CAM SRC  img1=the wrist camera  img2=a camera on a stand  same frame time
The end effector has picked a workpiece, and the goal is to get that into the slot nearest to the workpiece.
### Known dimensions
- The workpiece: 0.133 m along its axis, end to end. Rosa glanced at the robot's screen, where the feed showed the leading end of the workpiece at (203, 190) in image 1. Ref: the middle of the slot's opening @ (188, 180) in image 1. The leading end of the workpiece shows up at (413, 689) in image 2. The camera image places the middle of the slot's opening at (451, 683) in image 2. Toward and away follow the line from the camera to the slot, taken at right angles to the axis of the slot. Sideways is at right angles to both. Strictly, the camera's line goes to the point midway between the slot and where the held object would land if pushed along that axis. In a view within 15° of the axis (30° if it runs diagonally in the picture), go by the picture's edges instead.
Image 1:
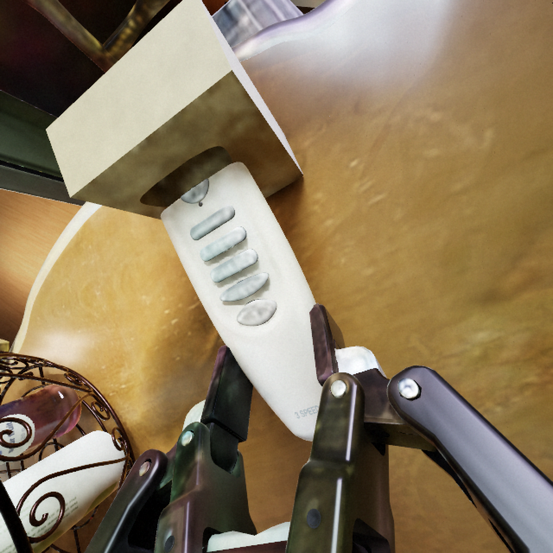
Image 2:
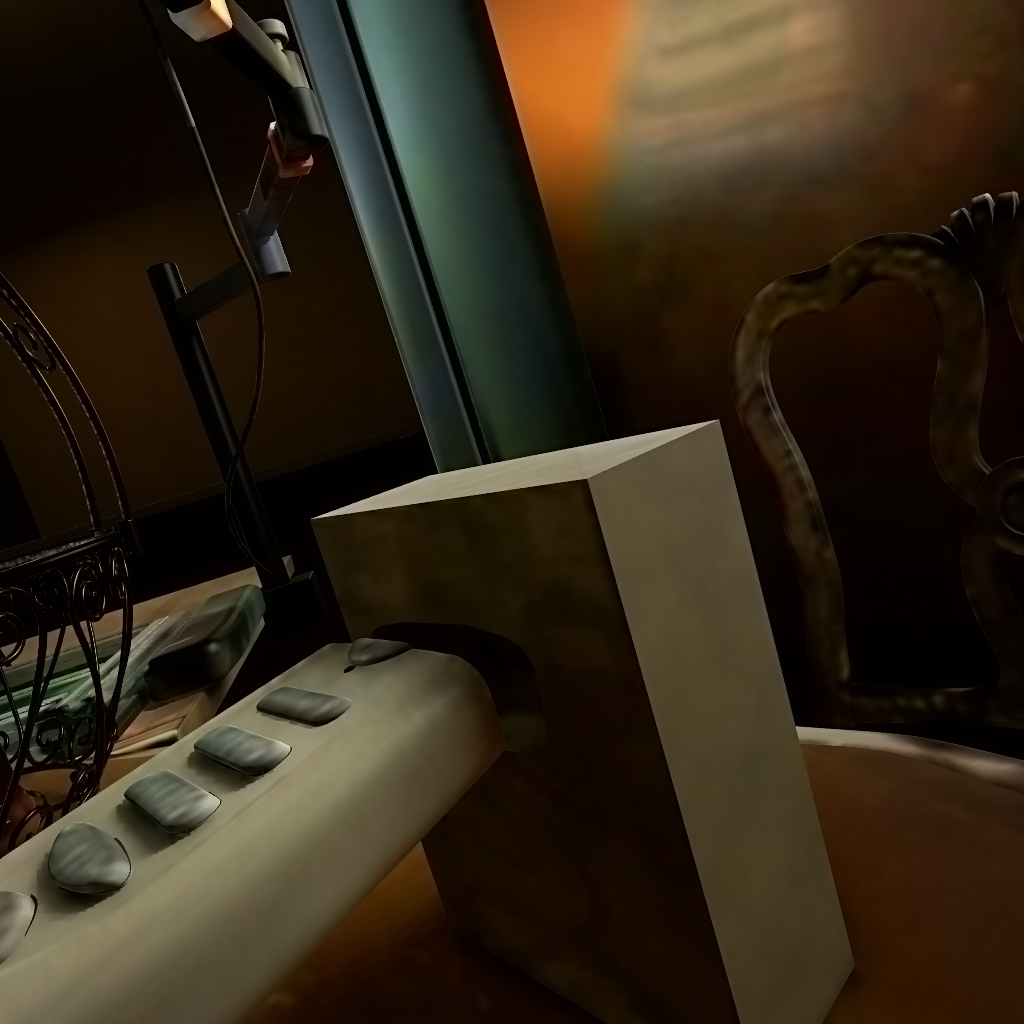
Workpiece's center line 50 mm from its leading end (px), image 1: (252, 283)
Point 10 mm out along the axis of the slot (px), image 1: (195, 197)
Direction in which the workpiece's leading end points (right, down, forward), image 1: [-0.46, -0.89, -0.02]
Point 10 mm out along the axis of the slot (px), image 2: (410, 708)
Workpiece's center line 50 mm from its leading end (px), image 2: (135, 919)
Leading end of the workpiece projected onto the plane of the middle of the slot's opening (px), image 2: (468, 656)
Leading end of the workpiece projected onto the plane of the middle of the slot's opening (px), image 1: (193, 167)
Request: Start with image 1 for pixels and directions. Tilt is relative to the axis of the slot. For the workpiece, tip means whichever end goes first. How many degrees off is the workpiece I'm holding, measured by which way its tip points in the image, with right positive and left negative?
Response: -5°
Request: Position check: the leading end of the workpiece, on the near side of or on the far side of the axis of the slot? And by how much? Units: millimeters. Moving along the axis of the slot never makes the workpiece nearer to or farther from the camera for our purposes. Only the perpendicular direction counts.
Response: Near side, 9.7 mm
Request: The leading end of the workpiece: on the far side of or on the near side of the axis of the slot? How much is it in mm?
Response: Near side, 9.7 mm
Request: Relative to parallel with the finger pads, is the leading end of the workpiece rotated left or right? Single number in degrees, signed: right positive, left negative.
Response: -1
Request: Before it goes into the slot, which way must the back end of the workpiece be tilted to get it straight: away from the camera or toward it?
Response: The back end must be tilted 7° toward the camera.
